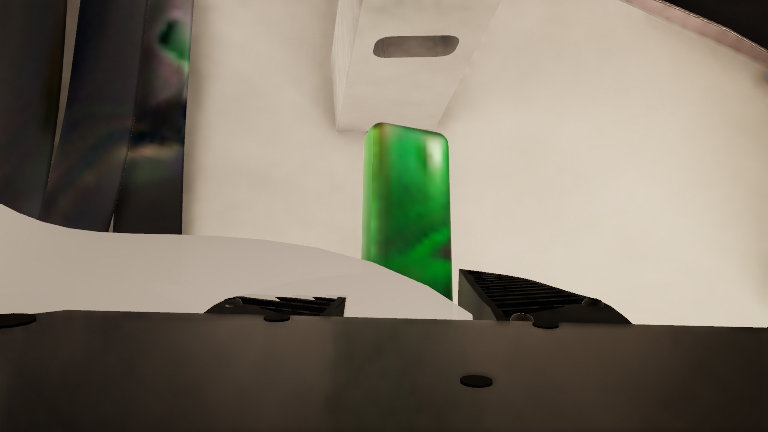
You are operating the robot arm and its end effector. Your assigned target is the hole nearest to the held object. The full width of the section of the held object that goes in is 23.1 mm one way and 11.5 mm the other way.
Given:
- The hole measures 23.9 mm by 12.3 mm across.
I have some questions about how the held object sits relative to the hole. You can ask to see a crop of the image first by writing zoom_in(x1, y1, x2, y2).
zoom_in(190, 0, 530, 340)
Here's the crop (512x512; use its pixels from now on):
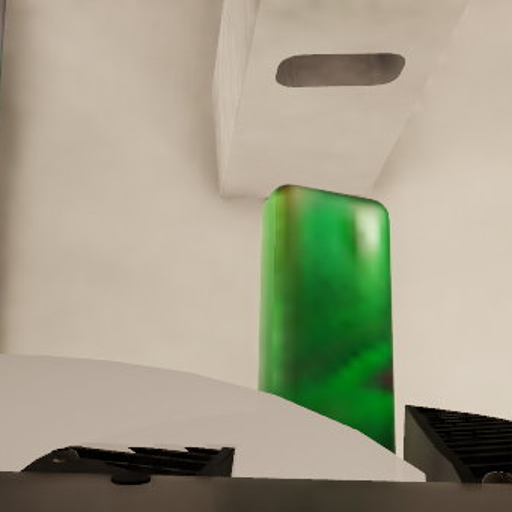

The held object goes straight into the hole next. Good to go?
Not yet. Tilt the held object's rear end 6° to the right and 8° further from the camera, pivoting on its leading end. Roll it 11° anticlockwise, as seen from its rear end. Move the held object 5.3 mm to the right and 3.0 mm nearer to the camera. Then slide it straight in.

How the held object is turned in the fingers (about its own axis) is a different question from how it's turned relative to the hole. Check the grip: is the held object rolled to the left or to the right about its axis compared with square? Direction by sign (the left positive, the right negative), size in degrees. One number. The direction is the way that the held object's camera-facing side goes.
-20

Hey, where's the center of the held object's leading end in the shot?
(325, 198)

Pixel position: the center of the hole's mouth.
(340, 70)

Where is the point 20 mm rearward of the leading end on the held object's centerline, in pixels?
(324, 298)

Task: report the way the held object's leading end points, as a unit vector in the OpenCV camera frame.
[0.03, -0.92, 0.38]

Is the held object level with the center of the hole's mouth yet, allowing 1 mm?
no

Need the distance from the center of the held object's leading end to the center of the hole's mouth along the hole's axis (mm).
23.6

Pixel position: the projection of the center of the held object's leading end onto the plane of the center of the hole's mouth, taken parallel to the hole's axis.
(313, 81)
